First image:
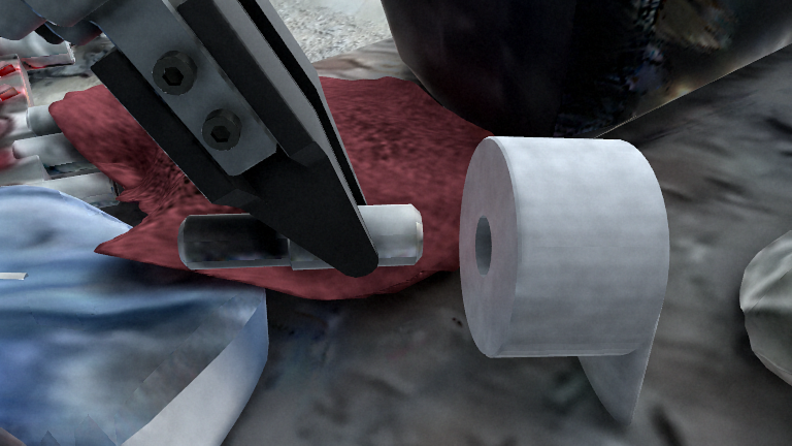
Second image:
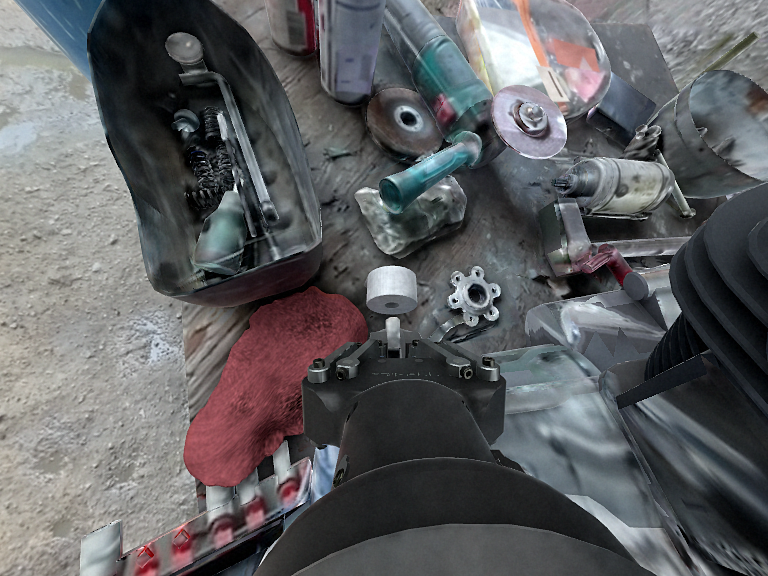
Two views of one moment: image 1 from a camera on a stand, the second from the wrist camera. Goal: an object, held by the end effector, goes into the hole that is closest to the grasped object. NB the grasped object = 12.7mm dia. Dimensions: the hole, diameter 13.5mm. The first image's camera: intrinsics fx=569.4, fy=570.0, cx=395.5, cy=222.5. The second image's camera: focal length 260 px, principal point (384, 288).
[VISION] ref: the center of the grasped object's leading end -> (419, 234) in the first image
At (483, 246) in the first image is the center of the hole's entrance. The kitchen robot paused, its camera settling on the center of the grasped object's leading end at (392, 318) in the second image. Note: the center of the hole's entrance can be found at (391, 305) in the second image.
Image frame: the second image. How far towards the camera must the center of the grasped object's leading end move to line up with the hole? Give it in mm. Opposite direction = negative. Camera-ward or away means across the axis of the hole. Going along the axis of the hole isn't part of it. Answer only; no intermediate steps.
-3.3
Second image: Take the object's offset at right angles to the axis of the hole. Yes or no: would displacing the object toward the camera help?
No
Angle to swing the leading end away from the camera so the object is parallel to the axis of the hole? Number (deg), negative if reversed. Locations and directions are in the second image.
2
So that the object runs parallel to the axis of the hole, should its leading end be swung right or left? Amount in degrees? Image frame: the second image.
right, 1°
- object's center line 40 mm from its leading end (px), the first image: (227, 241)
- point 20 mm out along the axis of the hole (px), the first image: (392, 245)
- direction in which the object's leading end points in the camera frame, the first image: [0.99, -0.03, 0.10]
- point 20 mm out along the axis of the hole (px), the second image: (392, 325)
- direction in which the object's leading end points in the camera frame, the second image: [-0.01, -0.91, 0.42]
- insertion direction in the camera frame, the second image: [0.01, -0.89, 0.46]
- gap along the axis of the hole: 14.5 mm
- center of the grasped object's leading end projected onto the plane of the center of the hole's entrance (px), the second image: (392, 303)
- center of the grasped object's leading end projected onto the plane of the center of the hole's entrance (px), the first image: (485, 234)
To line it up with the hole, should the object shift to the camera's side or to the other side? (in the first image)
the other side
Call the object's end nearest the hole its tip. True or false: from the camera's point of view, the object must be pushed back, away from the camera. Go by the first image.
True
